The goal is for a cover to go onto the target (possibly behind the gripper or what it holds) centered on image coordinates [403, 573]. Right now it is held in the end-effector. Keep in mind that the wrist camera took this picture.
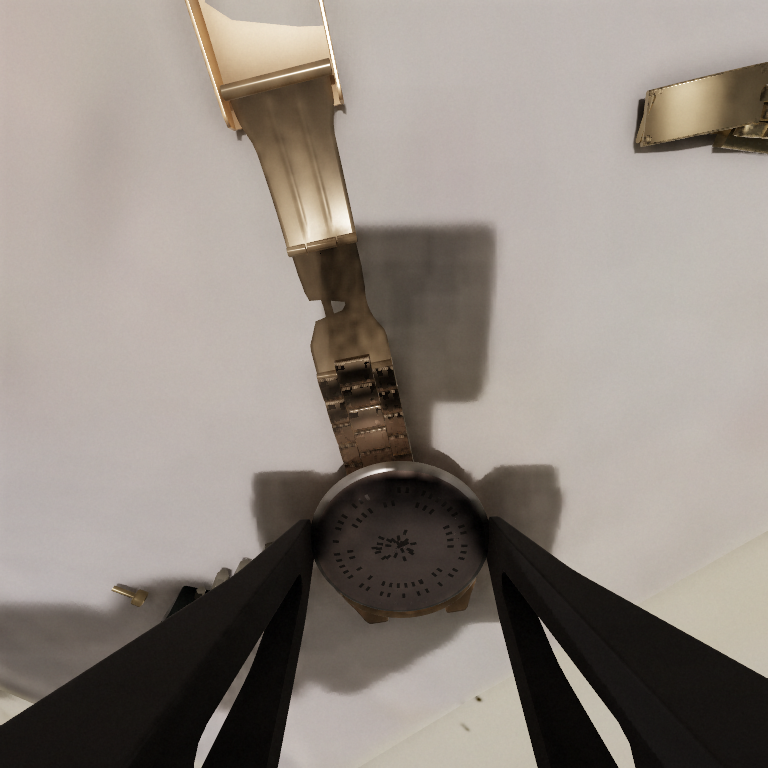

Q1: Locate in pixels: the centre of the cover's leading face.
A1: [399, 539]
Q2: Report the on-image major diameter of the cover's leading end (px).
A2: 178
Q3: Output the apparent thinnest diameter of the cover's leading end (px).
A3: 147
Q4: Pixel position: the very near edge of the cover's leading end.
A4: [394, 460]
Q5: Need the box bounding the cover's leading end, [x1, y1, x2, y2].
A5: [310, 460, 489, 607]
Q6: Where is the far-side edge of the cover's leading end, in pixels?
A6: [404, 607]
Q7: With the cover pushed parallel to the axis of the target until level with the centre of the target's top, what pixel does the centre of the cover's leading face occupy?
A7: [397, 514]
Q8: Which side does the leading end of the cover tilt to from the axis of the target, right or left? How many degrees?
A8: 1 deg right
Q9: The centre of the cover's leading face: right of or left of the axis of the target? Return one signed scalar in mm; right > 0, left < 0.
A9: -0.5
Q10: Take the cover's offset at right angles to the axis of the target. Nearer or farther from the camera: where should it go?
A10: farther
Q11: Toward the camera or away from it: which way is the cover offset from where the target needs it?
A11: Toward
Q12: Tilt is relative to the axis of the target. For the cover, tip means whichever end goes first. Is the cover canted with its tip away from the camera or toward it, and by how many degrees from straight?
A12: Tip away from the camera, 8°
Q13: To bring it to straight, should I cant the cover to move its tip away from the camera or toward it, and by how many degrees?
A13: Tip toward the camera, 8°
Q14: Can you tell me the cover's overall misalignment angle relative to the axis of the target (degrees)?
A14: 8
